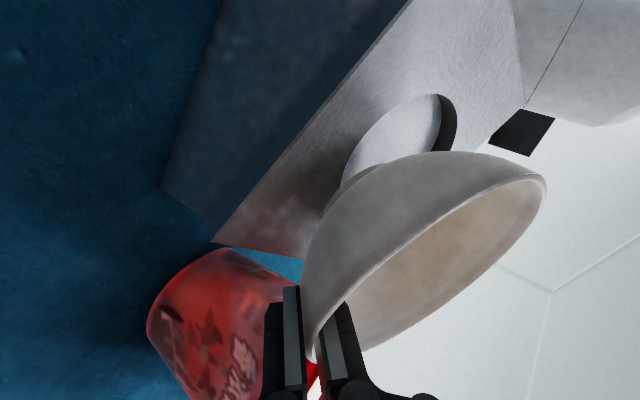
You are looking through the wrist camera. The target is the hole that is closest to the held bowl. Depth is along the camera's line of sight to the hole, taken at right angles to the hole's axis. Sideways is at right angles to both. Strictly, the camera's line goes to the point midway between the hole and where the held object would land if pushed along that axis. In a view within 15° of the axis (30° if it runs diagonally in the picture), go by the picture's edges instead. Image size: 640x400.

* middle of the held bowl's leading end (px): (364, 205)
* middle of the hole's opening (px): (400, 163)
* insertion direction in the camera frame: [-0.44, -0.65, 0.61]
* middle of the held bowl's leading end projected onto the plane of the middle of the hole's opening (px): (355, 193)
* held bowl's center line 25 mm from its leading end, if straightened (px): (392, 239)
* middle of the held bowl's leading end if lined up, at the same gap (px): (412, 174)
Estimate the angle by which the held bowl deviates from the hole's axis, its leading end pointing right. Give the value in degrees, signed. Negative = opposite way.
0
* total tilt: 1°
